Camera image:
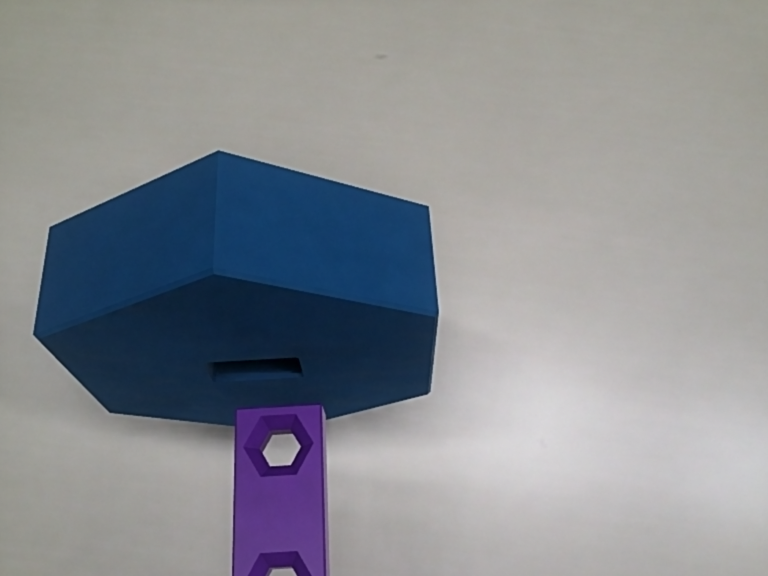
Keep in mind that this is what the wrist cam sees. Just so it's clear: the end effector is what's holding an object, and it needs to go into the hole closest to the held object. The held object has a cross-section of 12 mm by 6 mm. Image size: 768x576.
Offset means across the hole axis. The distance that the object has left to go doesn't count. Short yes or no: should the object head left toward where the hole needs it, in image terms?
Yes
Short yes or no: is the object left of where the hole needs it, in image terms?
No
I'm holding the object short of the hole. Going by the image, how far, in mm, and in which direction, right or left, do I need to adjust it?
3.9 mm, left
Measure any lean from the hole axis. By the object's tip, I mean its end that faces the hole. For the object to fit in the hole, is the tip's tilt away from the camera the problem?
No
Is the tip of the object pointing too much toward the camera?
Yes
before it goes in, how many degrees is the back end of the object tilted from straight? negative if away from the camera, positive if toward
-3°
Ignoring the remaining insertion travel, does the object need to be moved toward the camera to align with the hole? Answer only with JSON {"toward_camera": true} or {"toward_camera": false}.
{"toward_camera": false}
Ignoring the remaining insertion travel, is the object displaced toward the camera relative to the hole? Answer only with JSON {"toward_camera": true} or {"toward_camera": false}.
{"toward_camera": true}
